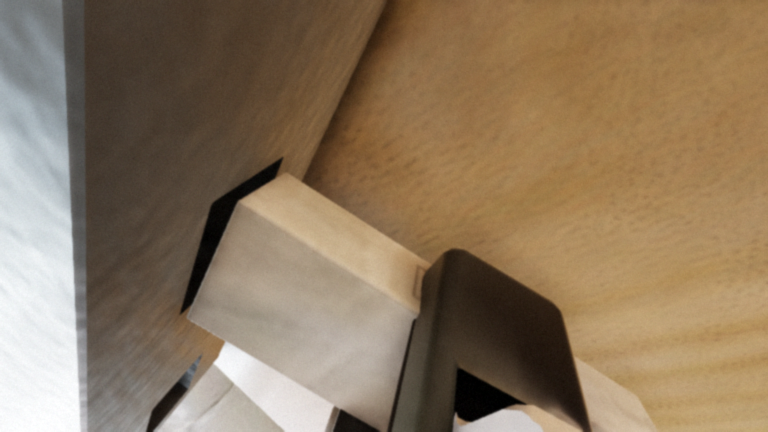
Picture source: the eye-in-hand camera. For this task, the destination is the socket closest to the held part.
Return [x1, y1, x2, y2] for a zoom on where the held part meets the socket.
[150, 112, 470, 432]
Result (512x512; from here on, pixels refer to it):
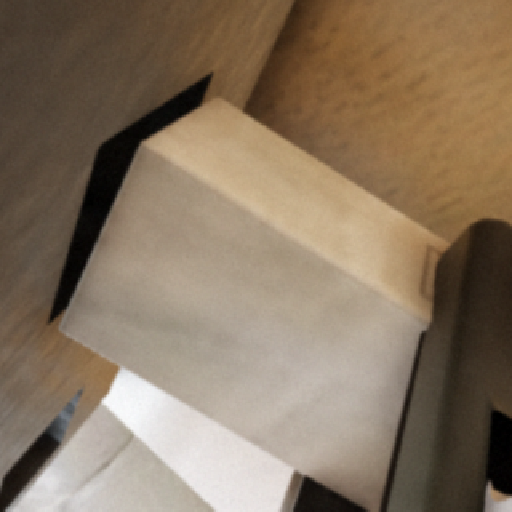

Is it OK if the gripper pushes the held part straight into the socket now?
Not yet. Turn the held part 9° anticlockwise, as seen from its back end. Then push it straight in.

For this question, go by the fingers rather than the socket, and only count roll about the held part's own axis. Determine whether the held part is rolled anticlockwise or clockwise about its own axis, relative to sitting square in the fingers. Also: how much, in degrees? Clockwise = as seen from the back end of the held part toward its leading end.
11° clockwise

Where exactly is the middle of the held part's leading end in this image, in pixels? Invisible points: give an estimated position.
[138, 209]

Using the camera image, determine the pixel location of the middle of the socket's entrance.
[130, 199]

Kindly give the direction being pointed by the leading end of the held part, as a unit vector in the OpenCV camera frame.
[-0.84, -0.54, -0.07]

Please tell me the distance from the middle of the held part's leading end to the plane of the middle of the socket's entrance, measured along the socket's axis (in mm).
1.5

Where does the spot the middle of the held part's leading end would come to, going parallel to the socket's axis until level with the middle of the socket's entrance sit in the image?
[126, 201]

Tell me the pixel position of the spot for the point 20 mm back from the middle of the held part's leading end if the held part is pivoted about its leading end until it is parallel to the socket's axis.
[303, 315]
